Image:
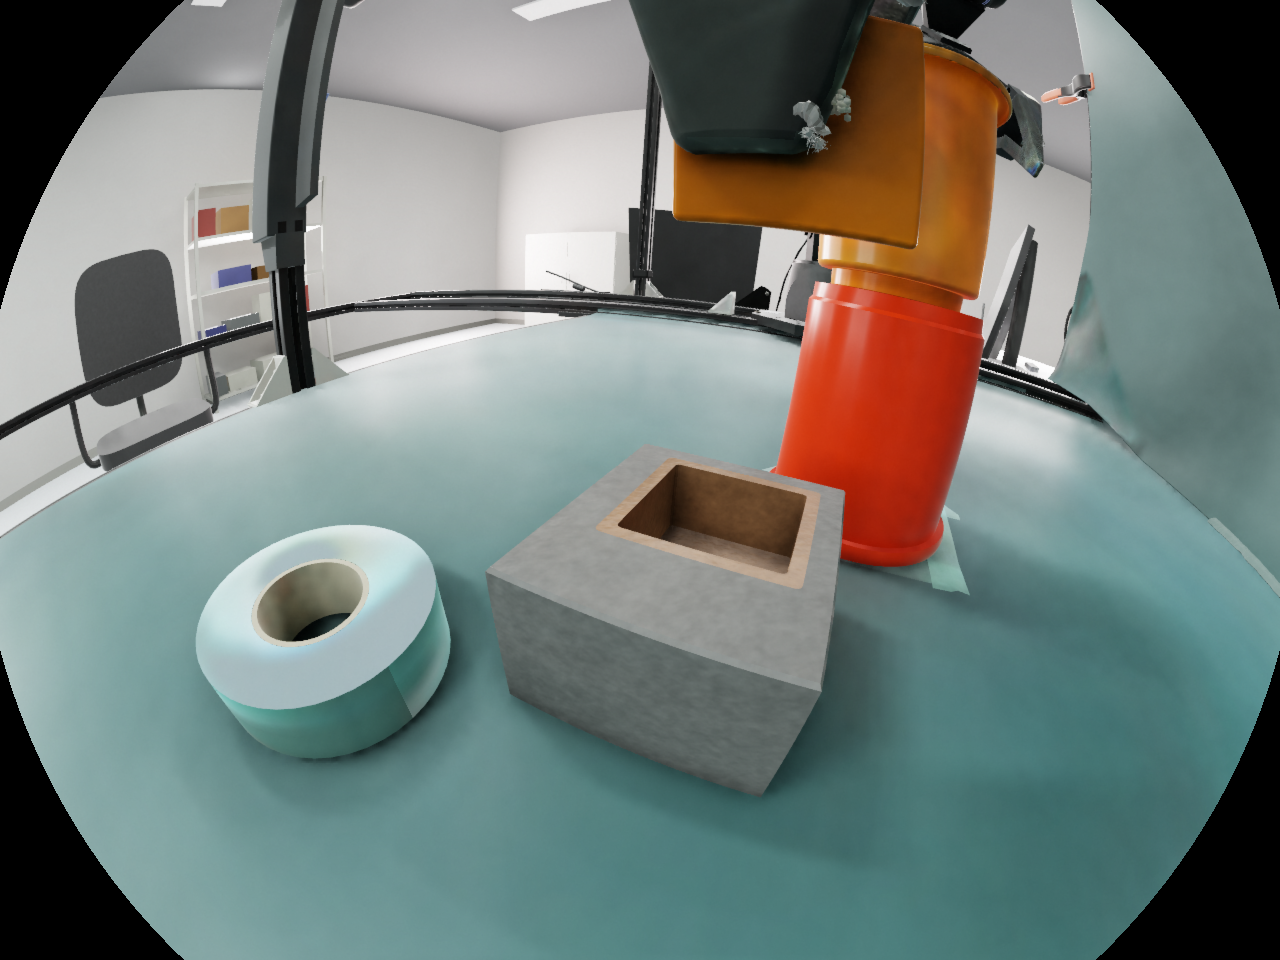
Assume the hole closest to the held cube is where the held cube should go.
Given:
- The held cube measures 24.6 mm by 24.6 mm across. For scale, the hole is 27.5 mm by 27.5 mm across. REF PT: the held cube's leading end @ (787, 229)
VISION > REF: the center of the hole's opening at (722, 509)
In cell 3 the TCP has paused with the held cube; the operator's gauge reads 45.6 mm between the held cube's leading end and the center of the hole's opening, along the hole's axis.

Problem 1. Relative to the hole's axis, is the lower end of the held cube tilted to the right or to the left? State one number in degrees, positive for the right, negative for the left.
1
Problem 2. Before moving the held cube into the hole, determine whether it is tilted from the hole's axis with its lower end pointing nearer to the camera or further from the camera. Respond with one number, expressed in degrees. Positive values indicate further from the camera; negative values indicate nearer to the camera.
6
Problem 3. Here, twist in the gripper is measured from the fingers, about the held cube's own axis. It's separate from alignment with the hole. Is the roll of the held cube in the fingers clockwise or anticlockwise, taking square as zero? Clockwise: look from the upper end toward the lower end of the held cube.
anticlockwise
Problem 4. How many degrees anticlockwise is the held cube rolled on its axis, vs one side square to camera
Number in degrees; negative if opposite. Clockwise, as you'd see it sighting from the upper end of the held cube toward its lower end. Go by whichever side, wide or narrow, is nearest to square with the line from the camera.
5
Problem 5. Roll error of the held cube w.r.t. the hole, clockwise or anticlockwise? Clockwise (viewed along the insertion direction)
anticlockwise
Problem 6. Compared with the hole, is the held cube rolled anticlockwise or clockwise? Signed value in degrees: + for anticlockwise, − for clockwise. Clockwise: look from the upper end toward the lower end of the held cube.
13
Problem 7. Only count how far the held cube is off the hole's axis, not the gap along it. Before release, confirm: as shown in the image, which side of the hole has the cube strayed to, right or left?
Right
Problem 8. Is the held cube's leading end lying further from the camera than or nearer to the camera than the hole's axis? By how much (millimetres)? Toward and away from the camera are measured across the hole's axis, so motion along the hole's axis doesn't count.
nearer, 11.8 mm
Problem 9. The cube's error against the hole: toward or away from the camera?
Toward
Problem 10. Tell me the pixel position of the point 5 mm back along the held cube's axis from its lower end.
(789, 190)
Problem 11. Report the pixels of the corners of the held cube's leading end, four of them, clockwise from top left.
(671, 220), (695, 222), (860, 240), (918, 251)
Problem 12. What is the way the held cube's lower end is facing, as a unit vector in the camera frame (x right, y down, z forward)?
[0.00, 0.85, 0.53]
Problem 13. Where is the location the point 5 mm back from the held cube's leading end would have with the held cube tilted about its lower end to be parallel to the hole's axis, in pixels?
(790, 190)
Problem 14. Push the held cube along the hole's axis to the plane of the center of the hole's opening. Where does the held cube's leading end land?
(739, 551)
